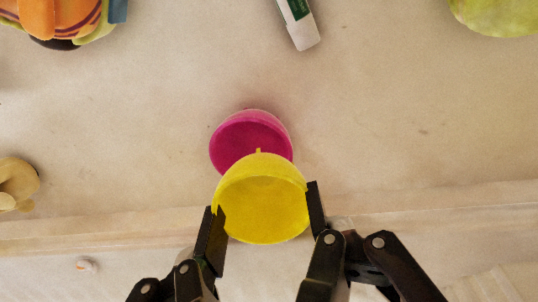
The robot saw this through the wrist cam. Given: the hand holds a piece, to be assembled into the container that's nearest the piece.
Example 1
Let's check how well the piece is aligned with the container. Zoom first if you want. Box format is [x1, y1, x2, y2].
[190, 90, 370, 270]
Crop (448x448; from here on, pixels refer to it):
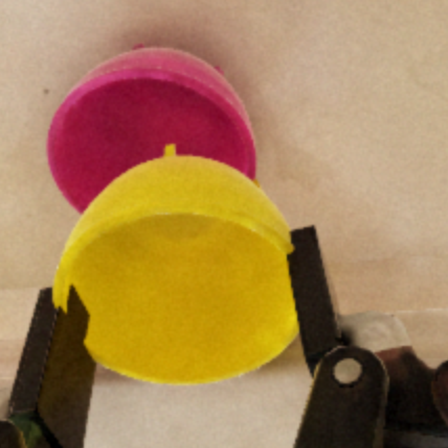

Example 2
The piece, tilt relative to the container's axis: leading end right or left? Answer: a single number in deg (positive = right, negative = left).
-5.0

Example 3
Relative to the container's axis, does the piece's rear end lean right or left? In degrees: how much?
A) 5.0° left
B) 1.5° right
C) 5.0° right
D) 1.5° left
C

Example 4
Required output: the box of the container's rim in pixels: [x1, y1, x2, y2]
[54, 78, 247, 238]

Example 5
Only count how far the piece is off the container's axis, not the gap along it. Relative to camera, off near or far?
Far

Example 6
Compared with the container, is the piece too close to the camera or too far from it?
Too far

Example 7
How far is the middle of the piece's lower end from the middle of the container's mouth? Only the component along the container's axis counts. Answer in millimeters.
10.2 mm

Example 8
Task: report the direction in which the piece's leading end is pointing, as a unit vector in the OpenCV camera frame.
[0.00, -0.56, 0.83]

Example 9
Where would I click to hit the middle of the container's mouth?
(150, 164)

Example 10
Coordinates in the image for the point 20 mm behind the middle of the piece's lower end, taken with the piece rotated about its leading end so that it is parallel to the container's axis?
(175, 261)

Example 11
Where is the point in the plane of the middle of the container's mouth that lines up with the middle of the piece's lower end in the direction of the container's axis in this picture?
(187, 188)

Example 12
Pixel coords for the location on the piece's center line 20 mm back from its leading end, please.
(182, 261)

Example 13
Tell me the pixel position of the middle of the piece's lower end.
(183, 211)

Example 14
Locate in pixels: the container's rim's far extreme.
(137, 236)
